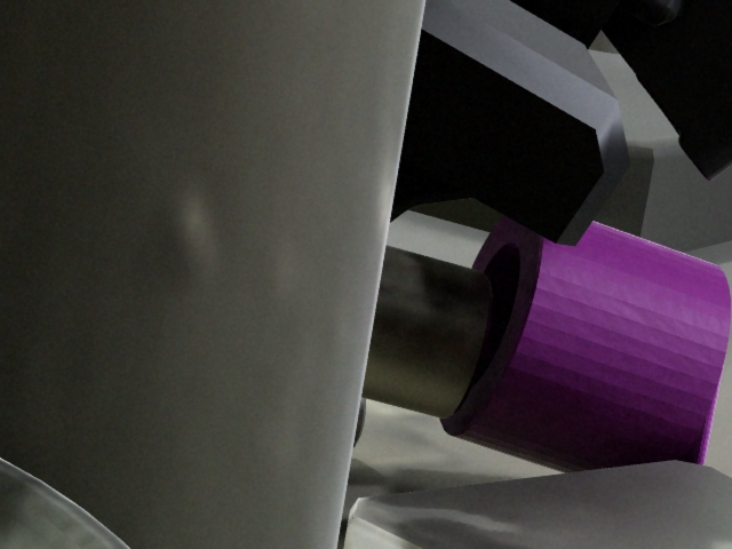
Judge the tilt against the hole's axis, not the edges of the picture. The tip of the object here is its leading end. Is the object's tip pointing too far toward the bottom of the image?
No
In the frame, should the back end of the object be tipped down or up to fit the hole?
up
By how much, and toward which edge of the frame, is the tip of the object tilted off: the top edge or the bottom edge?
3.5° toward the top edge
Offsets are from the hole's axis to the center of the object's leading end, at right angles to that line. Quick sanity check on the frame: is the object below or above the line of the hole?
Below
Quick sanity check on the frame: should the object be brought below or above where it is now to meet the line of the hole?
Above
